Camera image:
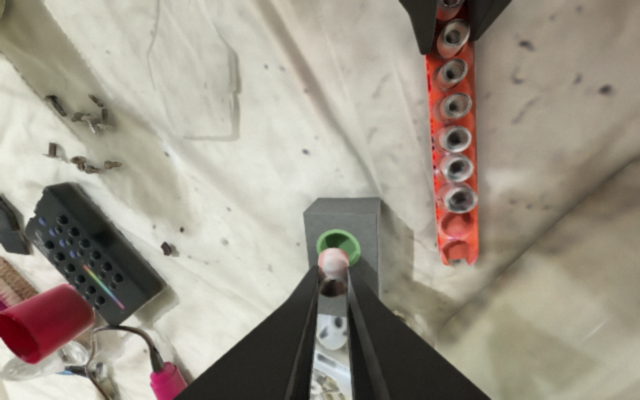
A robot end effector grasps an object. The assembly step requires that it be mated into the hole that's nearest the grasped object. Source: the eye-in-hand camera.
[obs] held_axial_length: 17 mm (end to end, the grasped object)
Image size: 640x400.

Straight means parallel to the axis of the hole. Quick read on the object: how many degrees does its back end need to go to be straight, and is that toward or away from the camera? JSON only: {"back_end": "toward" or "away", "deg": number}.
{"back_end": "toward", "deg": 10}
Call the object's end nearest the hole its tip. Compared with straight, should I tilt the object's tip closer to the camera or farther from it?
Farther from the camera.
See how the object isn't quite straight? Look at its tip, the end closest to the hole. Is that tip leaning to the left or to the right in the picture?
Left
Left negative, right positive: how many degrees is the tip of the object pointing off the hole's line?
-17°
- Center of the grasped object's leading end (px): (333, 258)
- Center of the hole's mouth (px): (337, 249)
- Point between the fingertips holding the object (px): (332, 276)
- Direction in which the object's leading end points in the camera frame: [0.05, -0.54, 0.84]
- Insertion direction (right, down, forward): [0.27, -0.29, 0.92]
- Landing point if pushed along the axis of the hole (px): (338, 248)
